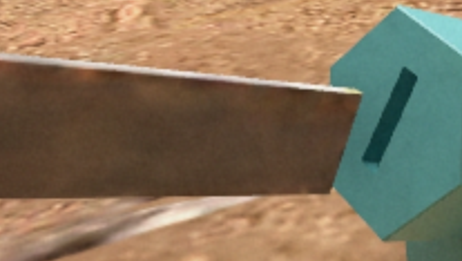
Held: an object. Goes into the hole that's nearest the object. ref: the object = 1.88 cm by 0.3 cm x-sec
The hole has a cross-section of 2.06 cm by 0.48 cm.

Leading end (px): [342, 141]
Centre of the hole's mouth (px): [389, 120]
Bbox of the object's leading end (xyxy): [321, 88, 364, 196]
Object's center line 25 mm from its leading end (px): [212, 136]
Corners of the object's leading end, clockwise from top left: [354, 88], [364, 94], [331, 196], [321, 188]
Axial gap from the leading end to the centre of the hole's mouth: 12 mm
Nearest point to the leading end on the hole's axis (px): [336, 115]
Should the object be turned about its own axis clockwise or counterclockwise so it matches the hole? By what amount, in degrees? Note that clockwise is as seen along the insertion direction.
7° clockwise
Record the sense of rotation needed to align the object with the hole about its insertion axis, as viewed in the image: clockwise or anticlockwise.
clockwise
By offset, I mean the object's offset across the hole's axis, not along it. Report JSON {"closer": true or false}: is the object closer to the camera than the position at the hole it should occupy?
{"closer": true}
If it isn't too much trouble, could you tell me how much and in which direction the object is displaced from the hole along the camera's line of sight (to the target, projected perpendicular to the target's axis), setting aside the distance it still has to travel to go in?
2 mm toward the camera
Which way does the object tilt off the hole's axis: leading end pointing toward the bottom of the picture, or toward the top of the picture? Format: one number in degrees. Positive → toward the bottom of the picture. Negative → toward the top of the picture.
-1
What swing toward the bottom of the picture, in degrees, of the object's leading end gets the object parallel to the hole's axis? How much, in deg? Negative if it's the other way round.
1
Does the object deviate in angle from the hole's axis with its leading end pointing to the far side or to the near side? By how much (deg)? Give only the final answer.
0°
